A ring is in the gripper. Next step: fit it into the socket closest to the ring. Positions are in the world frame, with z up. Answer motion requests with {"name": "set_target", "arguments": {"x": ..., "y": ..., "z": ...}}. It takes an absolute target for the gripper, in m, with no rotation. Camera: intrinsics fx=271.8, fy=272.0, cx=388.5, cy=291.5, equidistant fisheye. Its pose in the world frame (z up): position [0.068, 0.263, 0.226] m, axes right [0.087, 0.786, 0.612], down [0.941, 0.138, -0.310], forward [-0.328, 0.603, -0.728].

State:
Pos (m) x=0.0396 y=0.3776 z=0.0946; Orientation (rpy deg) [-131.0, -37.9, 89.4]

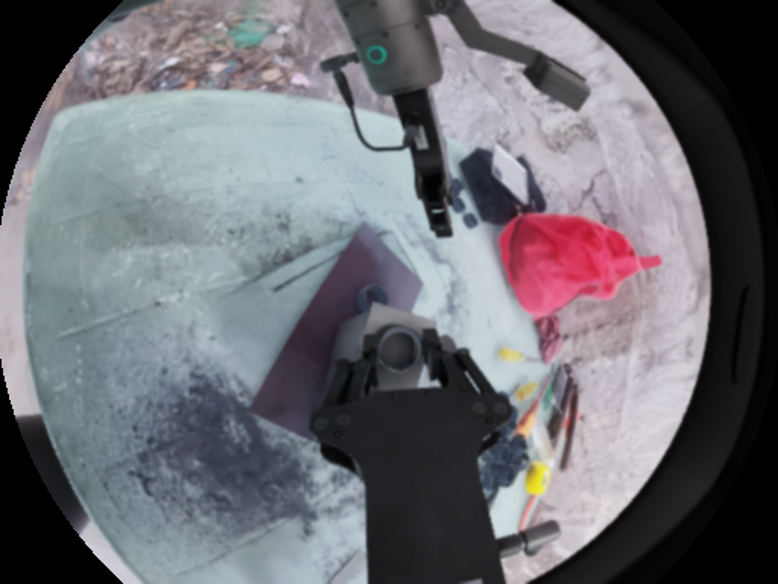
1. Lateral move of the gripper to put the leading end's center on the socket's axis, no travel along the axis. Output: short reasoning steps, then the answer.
Now at x=0.0396 y=0.3776 z=0.0946
Move by x=-0.0043 y=-0.0034 z=-0.0026
x: 0.0396 - 0.0043 = 0.0353
y: 0.3776 - 0.0034 = 0.3742
z: 0.0946 - 0.0026 = 0.0920
=> {"name": "set_target", "arguments": {"x": 0.0353, "y": 0.3742, "z": 0.0920}}

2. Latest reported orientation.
[-131.0, -37.9, 89.4]
